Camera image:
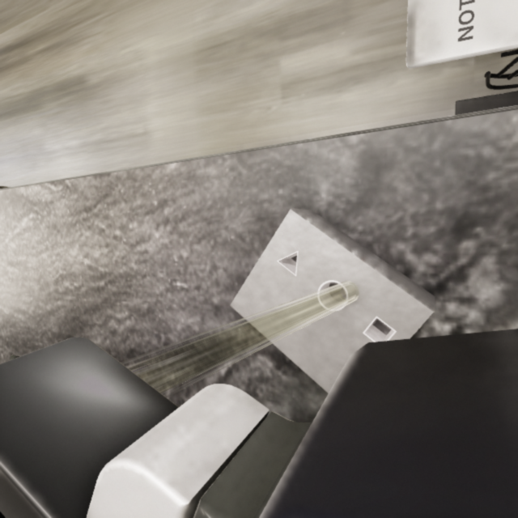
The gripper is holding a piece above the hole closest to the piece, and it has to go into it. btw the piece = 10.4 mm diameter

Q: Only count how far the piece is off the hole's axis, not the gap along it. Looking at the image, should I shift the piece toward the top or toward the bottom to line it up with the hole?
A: Shift it toward the bottom of the image.
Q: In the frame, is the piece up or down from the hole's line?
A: It's up from the line in the frame.
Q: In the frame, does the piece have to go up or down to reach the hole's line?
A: It has to go down in the frame.
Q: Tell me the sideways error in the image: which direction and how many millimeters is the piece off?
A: Right, 8 mm
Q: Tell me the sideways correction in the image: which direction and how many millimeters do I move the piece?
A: Left, 8 mm
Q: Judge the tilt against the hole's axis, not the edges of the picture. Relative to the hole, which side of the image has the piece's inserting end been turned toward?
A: Right
